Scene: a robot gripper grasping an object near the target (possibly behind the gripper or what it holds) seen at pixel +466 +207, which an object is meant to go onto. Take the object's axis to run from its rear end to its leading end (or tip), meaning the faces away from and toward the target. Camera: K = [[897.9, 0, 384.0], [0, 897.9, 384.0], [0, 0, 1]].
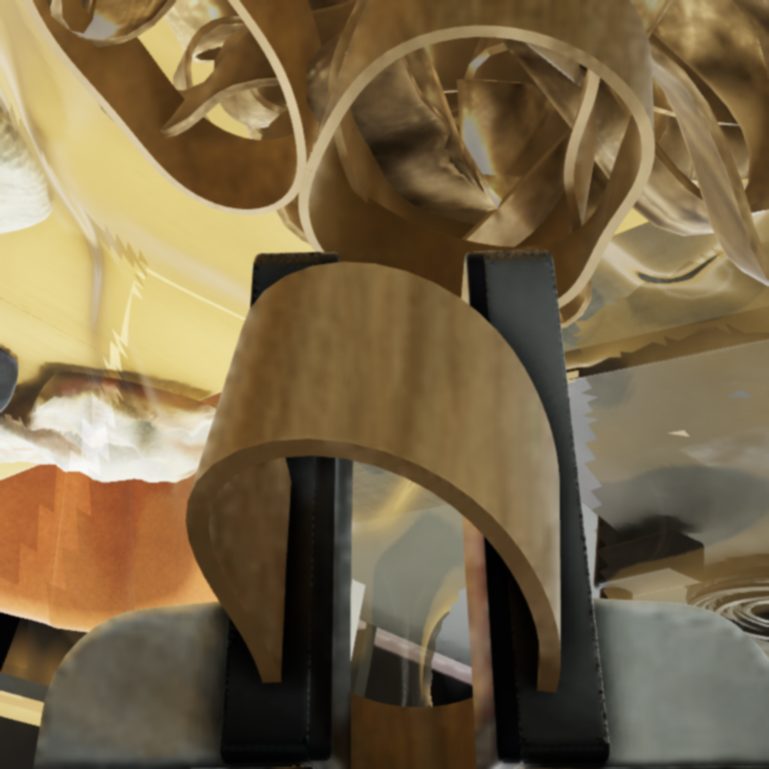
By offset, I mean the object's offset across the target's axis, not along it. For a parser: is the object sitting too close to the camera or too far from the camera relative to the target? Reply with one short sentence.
It is too close to the camera.
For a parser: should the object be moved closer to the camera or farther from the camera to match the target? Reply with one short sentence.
It should be moved farther from the camera.
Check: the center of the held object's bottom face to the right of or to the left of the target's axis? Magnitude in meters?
right, 0.0001 m
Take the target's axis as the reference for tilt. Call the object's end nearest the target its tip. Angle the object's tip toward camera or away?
toward
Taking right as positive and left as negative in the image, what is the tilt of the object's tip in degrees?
-6.7°
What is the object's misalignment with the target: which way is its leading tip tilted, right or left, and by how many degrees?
Left, 6.7 degrees
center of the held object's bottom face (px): x=408, y=548
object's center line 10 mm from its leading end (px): x=404, y=674
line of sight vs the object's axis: 56.2°
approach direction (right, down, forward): [0.18, -0.86, 0.48]
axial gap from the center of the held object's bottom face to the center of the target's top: 0.0401 m
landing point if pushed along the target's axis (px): x=476, y=151
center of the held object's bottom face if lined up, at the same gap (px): x=402, y=580
